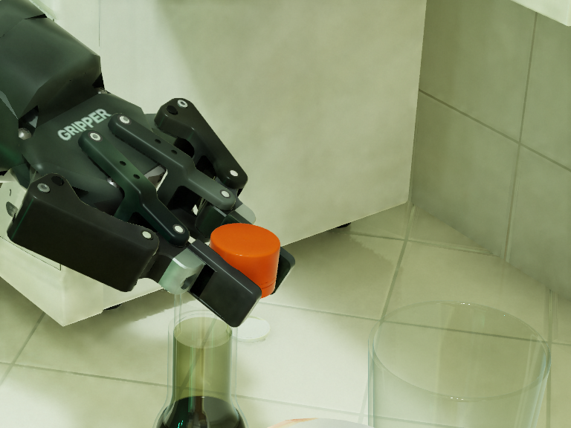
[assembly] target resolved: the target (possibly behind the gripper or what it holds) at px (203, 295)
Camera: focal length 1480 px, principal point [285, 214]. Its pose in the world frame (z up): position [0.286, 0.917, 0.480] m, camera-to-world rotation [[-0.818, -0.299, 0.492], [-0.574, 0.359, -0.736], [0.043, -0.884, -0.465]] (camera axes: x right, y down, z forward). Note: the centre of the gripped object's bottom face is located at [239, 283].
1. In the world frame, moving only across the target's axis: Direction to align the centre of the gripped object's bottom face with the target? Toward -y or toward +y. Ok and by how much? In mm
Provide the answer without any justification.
+y, 11.0 mm
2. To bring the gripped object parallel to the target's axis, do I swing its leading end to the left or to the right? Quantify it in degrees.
right, 5°
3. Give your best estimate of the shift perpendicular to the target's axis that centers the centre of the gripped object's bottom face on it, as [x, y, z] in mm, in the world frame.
[11.9, 11.0, 0.0]
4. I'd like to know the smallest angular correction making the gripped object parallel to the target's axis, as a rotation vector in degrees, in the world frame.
[-4, 3, 0]
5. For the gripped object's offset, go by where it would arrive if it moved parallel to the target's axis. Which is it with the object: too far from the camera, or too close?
Too far from the camera, 1.8 mm.
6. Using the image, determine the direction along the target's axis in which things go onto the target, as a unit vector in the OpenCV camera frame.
[-0.04, 0.88, 0.47]
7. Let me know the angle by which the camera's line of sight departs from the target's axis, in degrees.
59°
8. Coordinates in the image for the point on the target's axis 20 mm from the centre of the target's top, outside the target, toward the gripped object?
[204, 256]
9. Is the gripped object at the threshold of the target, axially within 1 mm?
no
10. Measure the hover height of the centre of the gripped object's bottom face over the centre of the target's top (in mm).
6.0 mm
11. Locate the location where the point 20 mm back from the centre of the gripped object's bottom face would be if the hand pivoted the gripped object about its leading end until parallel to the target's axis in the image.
[241, 243]
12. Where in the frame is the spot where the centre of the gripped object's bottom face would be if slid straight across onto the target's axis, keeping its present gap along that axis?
[203, 284]
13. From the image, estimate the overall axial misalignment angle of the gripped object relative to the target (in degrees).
5°
